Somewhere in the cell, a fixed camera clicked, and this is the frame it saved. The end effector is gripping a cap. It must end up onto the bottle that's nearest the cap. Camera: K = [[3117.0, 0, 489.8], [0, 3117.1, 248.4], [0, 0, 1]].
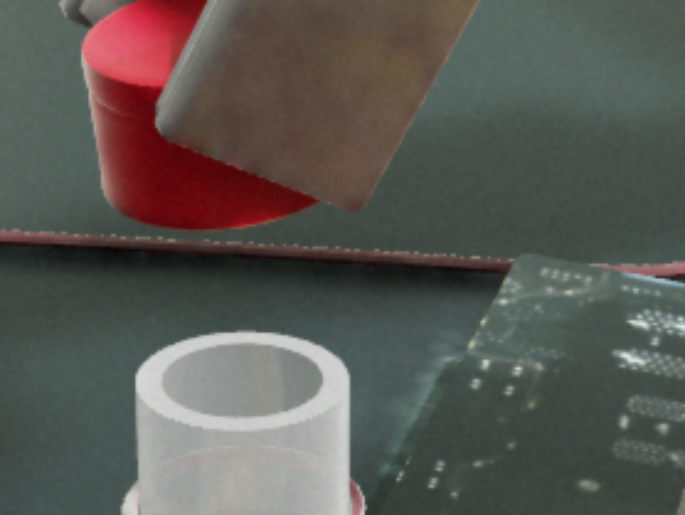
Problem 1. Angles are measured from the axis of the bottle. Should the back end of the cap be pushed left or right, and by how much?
Right, 7°

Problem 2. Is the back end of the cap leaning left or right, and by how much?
Left, 7°

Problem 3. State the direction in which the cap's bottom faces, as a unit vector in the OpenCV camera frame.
[0.10, 0.88, 0.46]

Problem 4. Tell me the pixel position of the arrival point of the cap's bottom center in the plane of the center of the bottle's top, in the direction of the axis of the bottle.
(237, 361)

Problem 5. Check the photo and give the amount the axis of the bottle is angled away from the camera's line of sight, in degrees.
63 deg

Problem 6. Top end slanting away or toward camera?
toward

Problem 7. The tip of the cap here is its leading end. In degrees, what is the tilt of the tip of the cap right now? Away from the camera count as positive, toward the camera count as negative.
+2°

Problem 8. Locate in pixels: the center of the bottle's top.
(242, 379)

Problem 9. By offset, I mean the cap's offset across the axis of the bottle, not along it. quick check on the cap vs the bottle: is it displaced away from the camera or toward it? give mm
away from the camera, 5 mm

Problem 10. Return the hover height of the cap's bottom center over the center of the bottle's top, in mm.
25 mm

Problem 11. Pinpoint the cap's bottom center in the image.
(234, 168)
